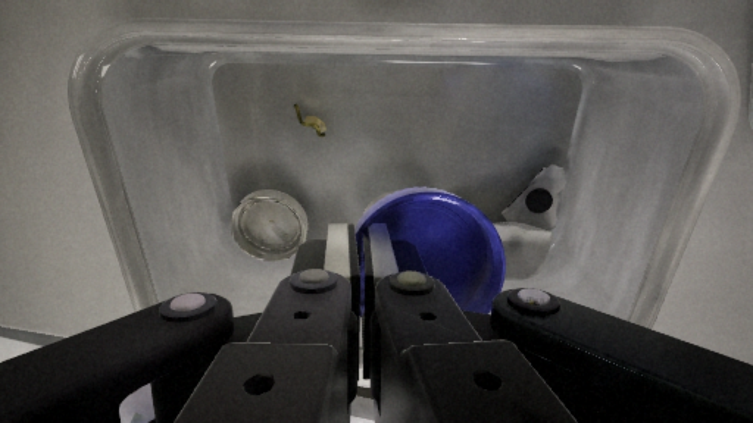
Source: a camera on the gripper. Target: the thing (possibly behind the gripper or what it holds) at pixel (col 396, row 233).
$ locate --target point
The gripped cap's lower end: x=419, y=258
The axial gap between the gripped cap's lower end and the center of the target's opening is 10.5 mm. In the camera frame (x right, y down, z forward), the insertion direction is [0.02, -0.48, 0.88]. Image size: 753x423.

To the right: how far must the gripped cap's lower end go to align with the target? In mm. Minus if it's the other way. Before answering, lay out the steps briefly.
Leading end at x=419, y=258, target at x=396, y=233
Gap along the axis ≈ 10.5 mm
Pushed straight in, it lands at x=416, y=238
Its miss has a component of 20.4 px to the right
Scale that way ≈ 3.4 px/mm
Offset = 20.4 / 3.4 = 6.0 mm
=> -6.0

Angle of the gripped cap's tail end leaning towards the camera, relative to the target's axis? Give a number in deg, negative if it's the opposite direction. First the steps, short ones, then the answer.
Leading end at x=419, y=258
10 mm back along its center line: x=425, y=270
If it were straight, that would be at x=421, y=280
The difference has a component of 9.1 px nearer to the camera
At about 3.18 px/mm, that's 9.1 / 3.18 = 2.9 mm
Its tail end leans asin(2.9 / 10) = 17° that way, so its leading end points further from the camera
=> 17

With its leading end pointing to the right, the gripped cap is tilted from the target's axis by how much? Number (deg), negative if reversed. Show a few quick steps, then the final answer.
Leading end at x=419, y=258
10 mm back along its center line: x=425, y=270
If it were straight, that would be at x=421, y=280
The difference has a component of 4.6 px to the right
At about 3.96 px/mm, that's 4.6 / 3.96 = 1.2 mm
Its tail end leans asin(1.2 / 10) = 7° that way, so its leading end points to the left
=> -7

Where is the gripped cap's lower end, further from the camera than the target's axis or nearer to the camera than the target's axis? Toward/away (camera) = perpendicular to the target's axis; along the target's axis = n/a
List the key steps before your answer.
Leading end at x=419, y=258, target at x=396, y=233
Gap along the axis ≈ 10.5 mm
Pushed straight in, it lands at x=416, y=238
Its miss has a component of 5.8 px further from the camera
Scale that way ≈ 2.88 px/mm
Offset = 5.8 / 2.88 = 2.0 mm
=> further
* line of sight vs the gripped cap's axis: 20°
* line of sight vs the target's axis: 31°
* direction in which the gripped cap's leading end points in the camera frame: [-0.07, -0.19, 0.98]
